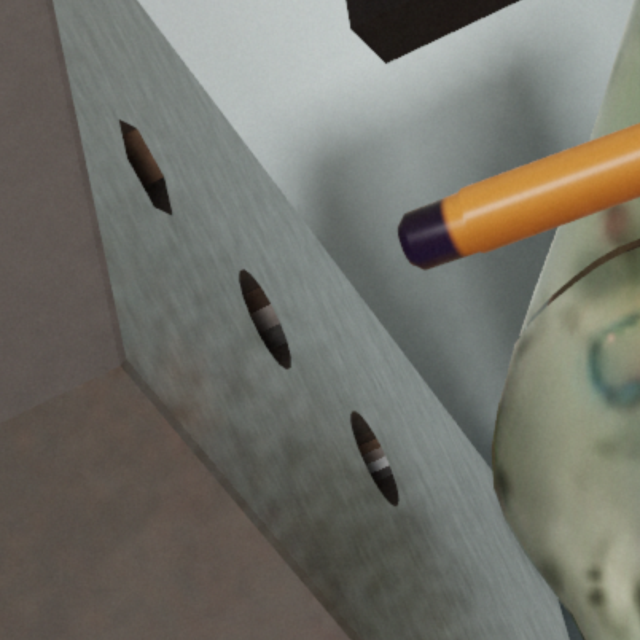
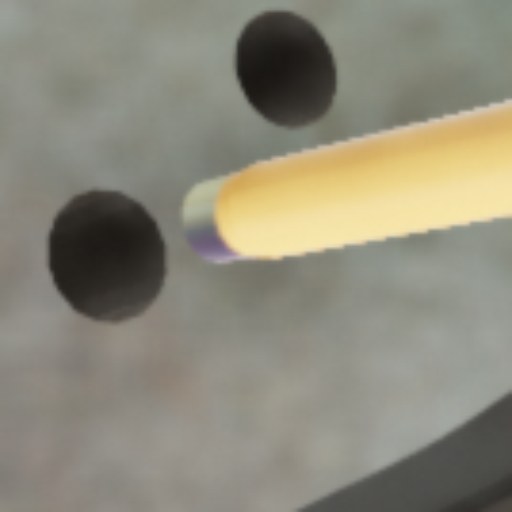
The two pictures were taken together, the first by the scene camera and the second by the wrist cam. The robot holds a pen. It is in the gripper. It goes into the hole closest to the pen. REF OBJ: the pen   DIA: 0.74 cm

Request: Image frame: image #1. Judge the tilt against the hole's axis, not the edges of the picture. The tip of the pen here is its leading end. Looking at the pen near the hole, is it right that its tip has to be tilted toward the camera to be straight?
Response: Yes
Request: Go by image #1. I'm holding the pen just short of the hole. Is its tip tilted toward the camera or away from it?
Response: Away from the camera.
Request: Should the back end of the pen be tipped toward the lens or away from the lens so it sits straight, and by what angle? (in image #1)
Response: Away from the lens, 2.6°
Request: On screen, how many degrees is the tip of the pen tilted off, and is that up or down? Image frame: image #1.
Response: 5.4°, up
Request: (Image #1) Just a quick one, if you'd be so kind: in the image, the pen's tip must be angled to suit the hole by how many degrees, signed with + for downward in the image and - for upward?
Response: +5.4°
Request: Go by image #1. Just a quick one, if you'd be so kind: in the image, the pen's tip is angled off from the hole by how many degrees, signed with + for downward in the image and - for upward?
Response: -5.4°
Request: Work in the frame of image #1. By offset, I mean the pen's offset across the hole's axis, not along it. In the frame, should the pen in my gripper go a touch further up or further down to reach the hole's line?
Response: down
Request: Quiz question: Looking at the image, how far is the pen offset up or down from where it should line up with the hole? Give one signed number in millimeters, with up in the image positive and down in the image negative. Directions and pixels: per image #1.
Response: +0.7 mm
